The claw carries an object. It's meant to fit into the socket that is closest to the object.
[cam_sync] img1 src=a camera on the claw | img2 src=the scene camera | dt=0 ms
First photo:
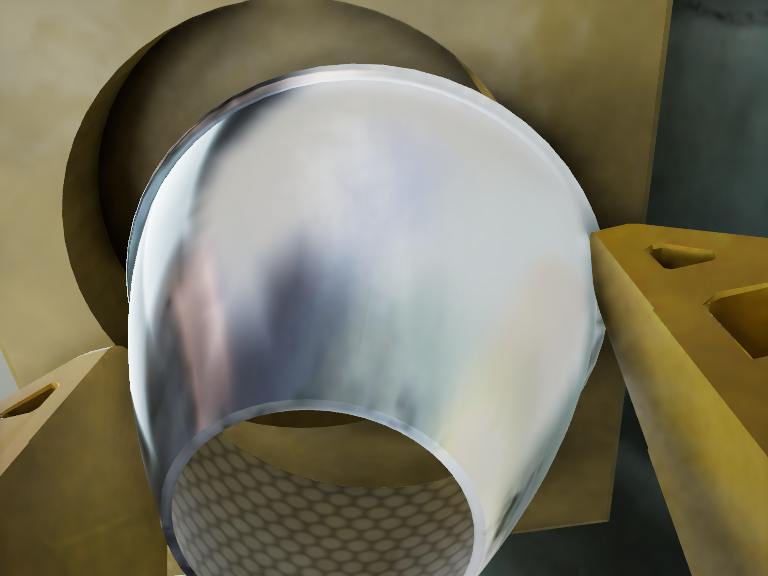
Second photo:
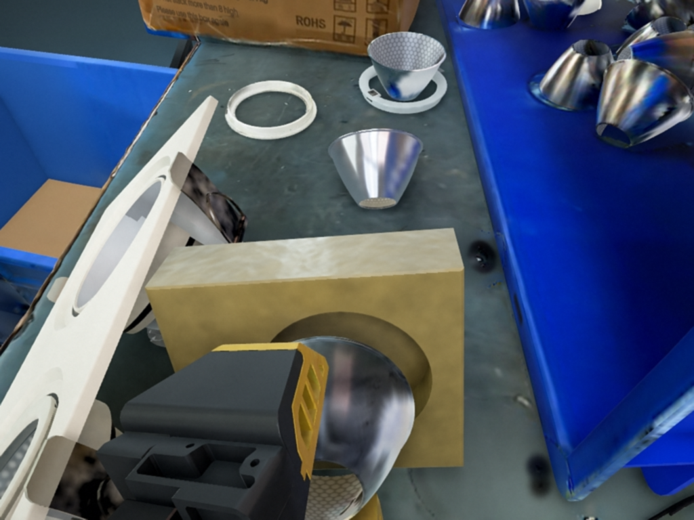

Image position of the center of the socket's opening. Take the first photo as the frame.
(306, 249)

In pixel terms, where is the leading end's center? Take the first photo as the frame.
(363, 313)

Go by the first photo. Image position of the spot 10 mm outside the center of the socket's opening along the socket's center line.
(305, 277)

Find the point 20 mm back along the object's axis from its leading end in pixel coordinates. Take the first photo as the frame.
(350, 384)

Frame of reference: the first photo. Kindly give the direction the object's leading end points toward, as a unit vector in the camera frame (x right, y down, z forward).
[0.06, -0.43, 0.90]

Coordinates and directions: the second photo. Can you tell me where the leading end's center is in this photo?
(327, 412)

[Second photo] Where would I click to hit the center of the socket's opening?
(345, 382)

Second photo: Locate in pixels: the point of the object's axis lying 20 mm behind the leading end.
(325, 443)

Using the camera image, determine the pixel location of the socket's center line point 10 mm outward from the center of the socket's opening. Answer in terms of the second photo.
(343, 398)

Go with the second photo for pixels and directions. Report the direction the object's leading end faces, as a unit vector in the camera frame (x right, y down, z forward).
[0.01, -0.36, 0.93]

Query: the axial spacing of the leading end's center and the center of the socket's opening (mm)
9 mm

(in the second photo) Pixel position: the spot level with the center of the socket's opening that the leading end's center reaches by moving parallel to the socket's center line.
(329, 396)

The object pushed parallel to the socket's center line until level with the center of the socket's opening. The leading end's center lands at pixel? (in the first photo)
(360, 286)

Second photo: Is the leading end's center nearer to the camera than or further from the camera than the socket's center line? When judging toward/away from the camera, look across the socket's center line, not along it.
further

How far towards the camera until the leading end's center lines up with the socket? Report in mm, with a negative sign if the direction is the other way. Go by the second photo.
10

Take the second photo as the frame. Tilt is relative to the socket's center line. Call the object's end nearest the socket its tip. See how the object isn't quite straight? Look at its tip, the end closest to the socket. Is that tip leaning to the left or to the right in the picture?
Left

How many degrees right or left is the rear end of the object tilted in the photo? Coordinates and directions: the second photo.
2° right.

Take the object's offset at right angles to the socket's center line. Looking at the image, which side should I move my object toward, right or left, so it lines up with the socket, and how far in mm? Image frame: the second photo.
Right, 6 mm

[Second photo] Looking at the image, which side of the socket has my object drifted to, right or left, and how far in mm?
Left, 6 mm

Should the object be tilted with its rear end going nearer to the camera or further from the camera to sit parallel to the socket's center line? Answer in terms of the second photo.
further

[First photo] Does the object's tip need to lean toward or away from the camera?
It needs to lean toward the camera.

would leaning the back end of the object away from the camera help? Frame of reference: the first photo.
yes

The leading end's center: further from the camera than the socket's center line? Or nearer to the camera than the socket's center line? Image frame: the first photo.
further
